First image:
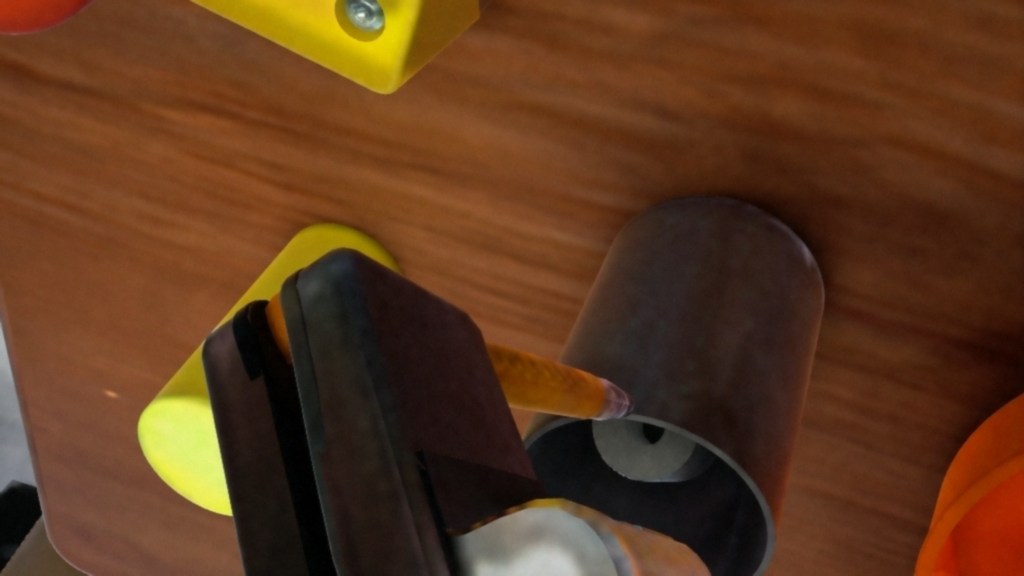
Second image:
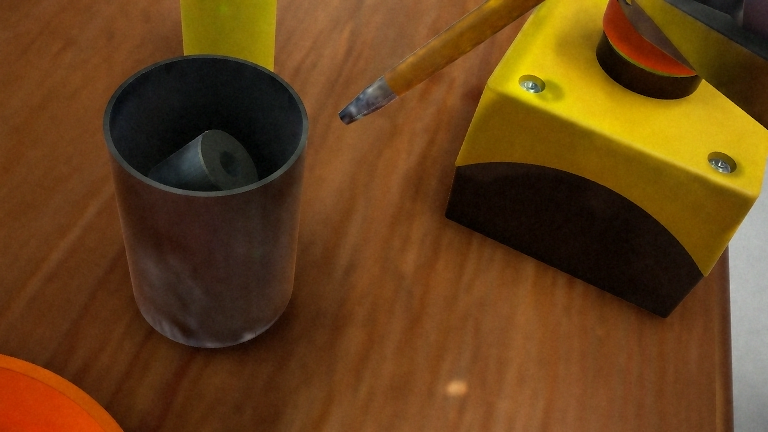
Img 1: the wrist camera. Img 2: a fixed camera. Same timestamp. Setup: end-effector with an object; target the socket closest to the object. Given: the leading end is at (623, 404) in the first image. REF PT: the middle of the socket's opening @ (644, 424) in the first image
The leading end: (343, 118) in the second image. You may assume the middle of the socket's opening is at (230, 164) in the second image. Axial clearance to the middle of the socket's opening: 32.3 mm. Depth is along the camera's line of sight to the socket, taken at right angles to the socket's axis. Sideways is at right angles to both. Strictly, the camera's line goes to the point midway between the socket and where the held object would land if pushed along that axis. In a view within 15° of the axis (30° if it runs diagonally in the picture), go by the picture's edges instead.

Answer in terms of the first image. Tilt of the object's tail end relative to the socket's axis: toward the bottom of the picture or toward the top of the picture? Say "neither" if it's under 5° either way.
neither

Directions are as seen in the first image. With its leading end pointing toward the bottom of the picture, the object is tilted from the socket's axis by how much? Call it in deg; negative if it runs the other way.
0.6

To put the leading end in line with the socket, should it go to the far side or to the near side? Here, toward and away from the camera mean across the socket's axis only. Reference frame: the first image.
Far side

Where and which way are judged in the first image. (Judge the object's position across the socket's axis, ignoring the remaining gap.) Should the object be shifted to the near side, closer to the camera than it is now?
No

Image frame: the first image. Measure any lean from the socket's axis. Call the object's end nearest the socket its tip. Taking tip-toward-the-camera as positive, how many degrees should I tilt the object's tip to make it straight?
-5.3 degrees

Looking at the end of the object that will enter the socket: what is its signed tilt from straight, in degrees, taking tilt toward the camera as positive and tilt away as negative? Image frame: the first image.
5.3°
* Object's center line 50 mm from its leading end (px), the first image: (429, 359)
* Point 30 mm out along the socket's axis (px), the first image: (585, 414)
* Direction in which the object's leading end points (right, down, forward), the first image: [0.47, 0.18, 0.87]
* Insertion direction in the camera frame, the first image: [0.39, 0.16, 0.91]
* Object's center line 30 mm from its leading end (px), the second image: (462, 37)
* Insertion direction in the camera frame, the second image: [-0.80, 0.43, 0.43]
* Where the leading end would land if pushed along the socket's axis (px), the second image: (234, 187)
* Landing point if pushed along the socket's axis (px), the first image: (682, 417)

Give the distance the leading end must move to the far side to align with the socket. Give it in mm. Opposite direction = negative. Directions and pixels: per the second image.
4.0

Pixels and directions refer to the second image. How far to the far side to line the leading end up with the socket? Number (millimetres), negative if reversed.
4.0
